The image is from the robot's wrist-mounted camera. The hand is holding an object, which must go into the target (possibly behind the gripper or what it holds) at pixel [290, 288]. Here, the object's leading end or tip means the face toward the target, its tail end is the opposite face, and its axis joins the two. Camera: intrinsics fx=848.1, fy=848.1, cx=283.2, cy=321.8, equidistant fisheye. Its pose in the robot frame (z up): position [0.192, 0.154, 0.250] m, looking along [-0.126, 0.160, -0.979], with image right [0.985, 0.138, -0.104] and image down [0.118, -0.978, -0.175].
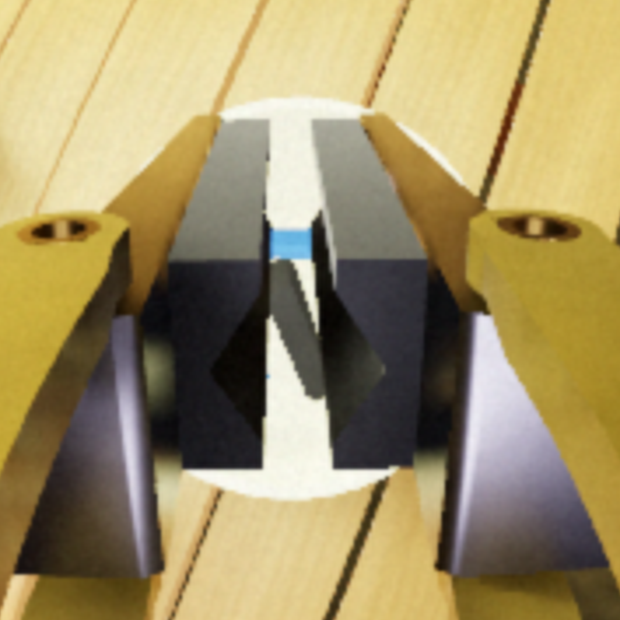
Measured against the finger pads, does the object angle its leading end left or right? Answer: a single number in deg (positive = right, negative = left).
0
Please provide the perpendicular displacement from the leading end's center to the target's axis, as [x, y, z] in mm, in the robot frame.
[-6.2, 4.6, 0.0]
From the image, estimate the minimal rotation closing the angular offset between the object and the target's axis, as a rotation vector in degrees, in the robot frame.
[1, -6, 0]
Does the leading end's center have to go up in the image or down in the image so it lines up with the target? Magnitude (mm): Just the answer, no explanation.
Up, 5.5 mm
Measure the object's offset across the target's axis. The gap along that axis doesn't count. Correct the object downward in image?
No
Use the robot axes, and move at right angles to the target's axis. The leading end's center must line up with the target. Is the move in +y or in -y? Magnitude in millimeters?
+y, 4.6 mm
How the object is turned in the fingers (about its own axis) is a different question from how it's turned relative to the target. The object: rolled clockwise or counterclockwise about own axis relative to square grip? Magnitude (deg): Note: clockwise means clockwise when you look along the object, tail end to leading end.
Clockwise, 1°
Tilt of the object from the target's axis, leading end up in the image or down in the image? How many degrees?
Hard to tell from this view: probably between 31° up and 5° down. A closer look or another angle would help.
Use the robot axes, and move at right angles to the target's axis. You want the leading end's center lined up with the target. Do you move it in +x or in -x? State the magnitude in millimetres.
-x, 6.2 mm
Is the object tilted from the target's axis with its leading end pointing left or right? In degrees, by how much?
Can't tell exactly from this view: somewhere between 20° left and 16° right. I'd look again from closer, or from another side.
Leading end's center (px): (291, 247)
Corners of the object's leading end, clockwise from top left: (266, 235), (315, 235), (315, 259), (266, 258)
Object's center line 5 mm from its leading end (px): (291, 238)
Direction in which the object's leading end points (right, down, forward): [0.01, 0.18, 0.98]
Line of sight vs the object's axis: 15°
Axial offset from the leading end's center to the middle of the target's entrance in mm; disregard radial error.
Unclear when looking along the axis: probably 53 to 74 mm. A look from the side would help.
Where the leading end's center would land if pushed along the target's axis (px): (314, 311)
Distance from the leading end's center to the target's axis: 7.8 mm
